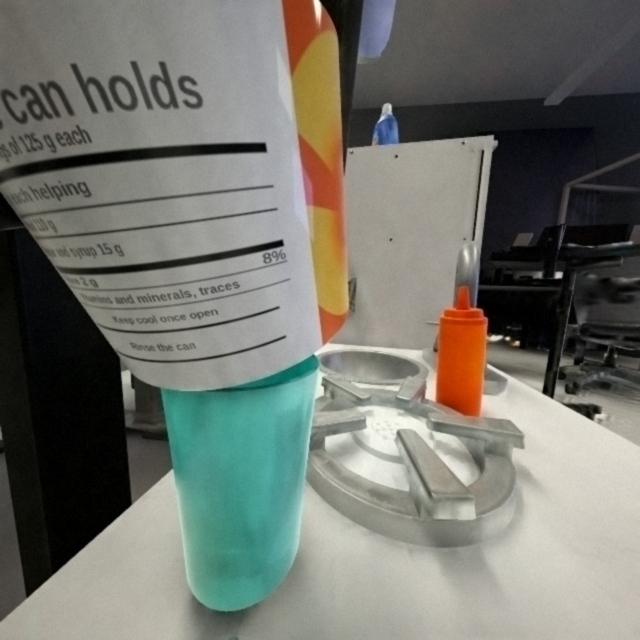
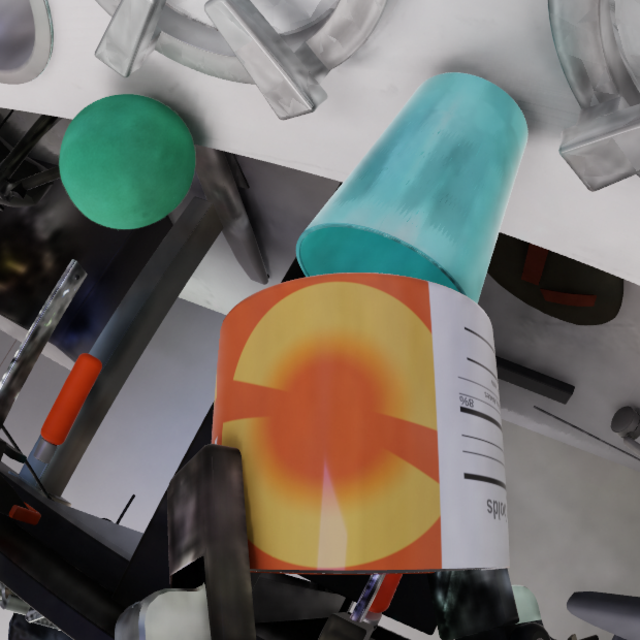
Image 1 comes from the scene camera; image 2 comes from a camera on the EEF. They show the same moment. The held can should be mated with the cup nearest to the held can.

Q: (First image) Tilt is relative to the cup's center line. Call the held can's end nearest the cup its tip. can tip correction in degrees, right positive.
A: -14.7

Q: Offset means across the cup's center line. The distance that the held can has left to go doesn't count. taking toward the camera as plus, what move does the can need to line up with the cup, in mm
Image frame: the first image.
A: -1 mm

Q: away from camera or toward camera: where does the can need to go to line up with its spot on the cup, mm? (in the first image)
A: away from camera, 1 mm

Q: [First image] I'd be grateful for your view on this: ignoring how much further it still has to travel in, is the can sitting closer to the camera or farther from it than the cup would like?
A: closer

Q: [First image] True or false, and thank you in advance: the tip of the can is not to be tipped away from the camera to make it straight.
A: True
